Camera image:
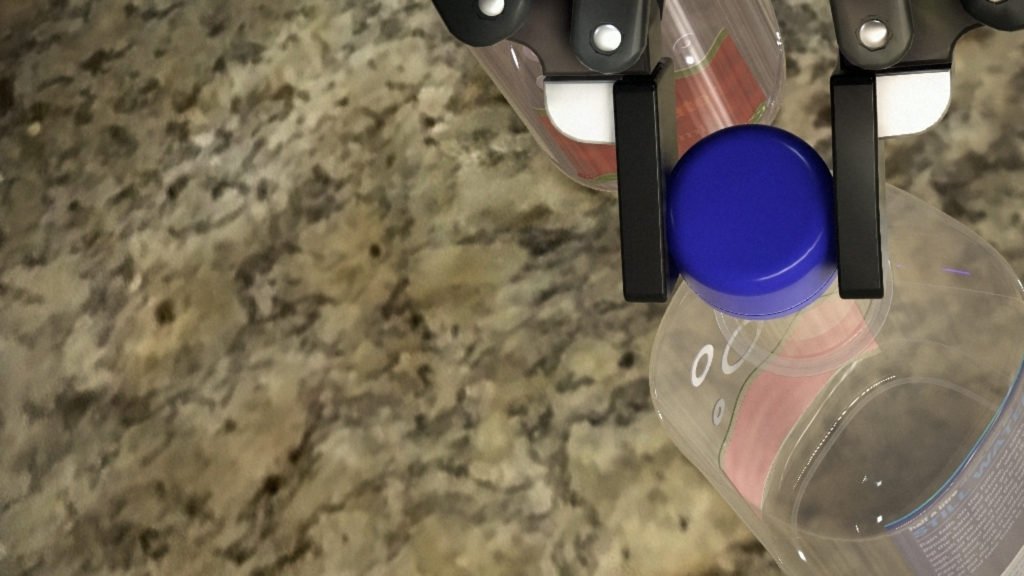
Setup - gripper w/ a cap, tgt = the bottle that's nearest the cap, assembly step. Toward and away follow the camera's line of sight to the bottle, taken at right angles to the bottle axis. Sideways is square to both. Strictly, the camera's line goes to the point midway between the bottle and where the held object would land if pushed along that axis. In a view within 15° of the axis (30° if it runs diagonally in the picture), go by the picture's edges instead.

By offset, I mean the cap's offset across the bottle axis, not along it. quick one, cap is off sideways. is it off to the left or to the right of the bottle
to the left
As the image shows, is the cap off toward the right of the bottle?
No
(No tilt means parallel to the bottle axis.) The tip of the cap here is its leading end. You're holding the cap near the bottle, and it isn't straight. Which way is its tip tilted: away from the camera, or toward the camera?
away
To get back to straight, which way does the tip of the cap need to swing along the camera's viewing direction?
Toward the camera
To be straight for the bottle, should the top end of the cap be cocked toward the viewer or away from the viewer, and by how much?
Away from the viewer, 8.3°
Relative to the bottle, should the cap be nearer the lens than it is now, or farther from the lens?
Nearer
